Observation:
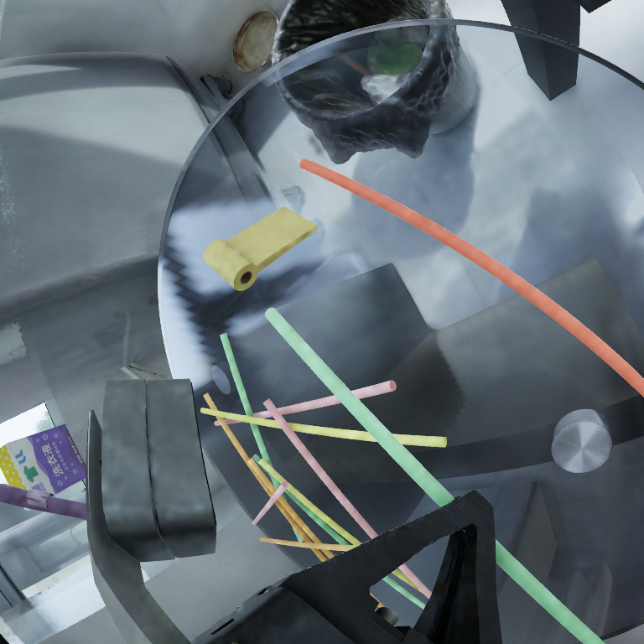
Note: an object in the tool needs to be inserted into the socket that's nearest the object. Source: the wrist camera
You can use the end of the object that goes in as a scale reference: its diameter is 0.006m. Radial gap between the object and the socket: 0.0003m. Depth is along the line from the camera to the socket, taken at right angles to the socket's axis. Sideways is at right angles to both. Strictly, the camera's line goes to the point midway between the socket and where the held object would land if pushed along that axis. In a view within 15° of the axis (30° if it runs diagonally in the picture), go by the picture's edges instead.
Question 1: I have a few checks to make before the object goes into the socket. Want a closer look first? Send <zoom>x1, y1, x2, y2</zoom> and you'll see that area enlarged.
<zoom>240, 230, 370, 360</zoom>
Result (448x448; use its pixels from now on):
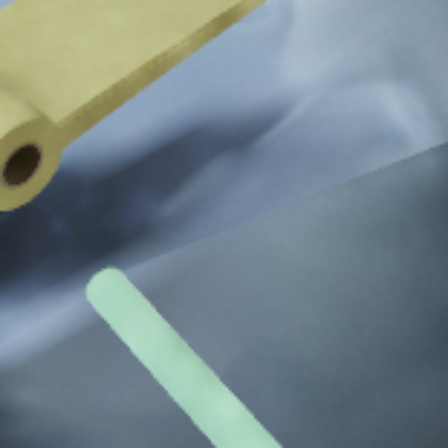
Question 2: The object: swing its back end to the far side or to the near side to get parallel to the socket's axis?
Far side
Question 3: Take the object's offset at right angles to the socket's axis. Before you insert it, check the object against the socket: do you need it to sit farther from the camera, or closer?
Closer
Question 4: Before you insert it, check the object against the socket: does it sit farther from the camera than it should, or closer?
Farther
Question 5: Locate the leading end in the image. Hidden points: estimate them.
[103, 285]
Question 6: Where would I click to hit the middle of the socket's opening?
[21, 165]
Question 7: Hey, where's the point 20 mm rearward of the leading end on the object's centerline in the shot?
[186, 377]
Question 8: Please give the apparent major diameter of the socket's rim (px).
47
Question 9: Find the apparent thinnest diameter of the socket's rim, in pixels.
28
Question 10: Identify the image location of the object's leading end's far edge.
[113, 293]
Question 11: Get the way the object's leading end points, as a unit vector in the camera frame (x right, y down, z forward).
[-0.62, -0.61, 0.49]
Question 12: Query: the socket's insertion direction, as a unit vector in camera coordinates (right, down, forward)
[-0.72, -0.57, 0.38]
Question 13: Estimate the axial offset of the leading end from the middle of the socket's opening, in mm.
17.9
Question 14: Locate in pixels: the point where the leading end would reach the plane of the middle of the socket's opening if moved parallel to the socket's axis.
[25, 216]
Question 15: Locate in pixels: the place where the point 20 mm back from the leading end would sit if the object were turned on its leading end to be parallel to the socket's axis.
[203, 370]
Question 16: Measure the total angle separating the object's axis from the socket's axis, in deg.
8.8
